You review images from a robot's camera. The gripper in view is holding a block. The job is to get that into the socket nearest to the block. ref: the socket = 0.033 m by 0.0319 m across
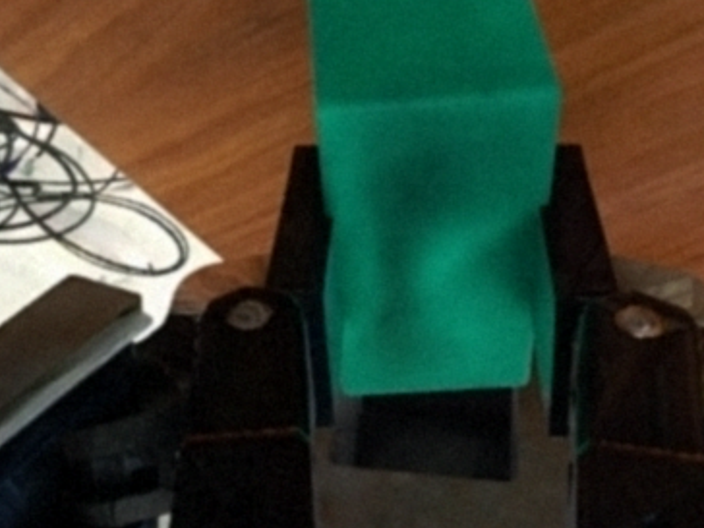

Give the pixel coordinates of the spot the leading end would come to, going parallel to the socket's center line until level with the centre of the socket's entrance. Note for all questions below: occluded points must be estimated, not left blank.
(426, 390)
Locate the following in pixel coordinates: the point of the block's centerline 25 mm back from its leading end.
(424, 213)
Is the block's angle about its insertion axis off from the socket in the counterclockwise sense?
Yes.
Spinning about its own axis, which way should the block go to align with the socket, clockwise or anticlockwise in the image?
It should go clockwise.
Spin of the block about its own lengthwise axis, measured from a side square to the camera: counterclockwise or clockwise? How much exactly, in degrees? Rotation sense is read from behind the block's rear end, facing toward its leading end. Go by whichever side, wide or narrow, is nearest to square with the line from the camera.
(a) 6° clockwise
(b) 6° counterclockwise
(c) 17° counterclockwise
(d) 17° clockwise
b
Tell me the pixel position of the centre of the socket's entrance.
(426, 389)
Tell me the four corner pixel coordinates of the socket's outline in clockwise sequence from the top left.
(348, 310), (517, 320), (518, 483), (327, 465)
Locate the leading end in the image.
(424, 316)
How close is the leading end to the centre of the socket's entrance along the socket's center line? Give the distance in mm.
22 mm
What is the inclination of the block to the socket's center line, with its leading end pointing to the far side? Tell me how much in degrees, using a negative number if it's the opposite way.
0
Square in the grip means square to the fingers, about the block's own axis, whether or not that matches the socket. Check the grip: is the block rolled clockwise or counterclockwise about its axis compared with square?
counterclockwise
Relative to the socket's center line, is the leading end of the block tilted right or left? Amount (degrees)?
left, 1°
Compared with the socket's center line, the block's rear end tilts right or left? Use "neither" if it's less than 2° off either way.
neither
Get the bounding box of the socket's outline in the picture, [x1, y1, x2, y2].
[327, 310, 518, 483]
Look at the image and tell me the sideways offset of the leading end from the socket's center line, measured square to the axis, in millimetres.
0 mm
